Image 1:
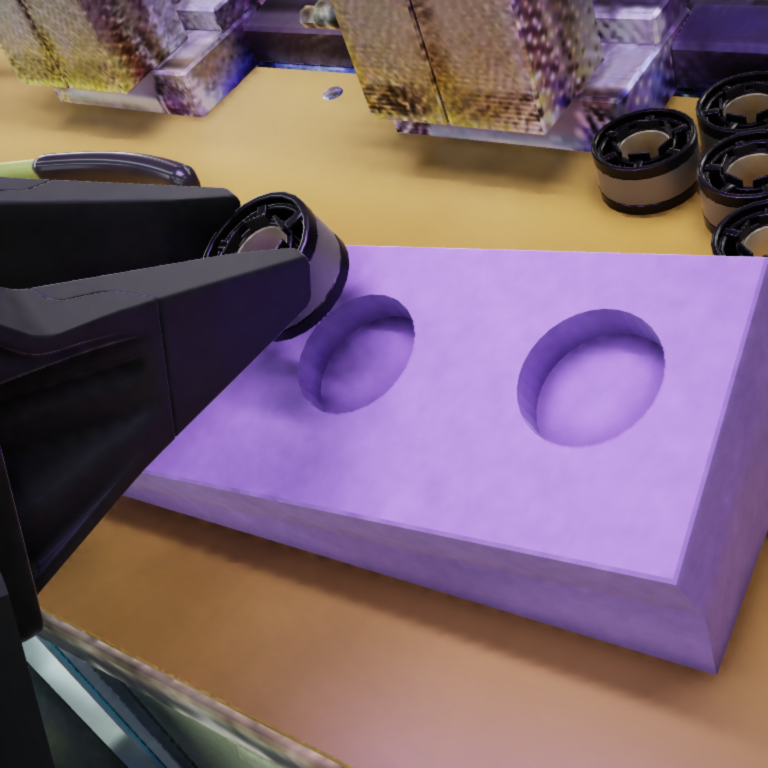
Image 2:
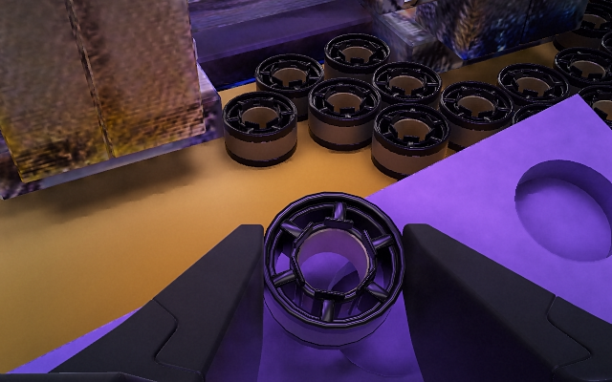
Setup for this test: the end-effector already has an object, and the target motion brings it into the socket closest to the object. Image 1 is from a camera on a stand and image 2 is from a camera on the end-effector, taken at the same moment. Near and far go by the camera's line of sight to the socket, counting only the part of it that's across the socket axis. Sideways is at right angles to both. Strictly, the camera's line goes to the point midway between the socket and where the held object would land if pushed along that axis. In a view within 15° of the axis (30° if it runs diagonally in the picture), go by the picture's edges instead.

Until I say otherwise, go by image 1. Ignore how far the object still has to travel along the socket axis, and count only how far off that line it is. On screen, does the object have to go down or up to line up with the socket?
Down
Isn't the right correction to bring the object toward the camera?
Yes
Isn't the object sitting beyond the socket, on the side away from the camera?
Yes
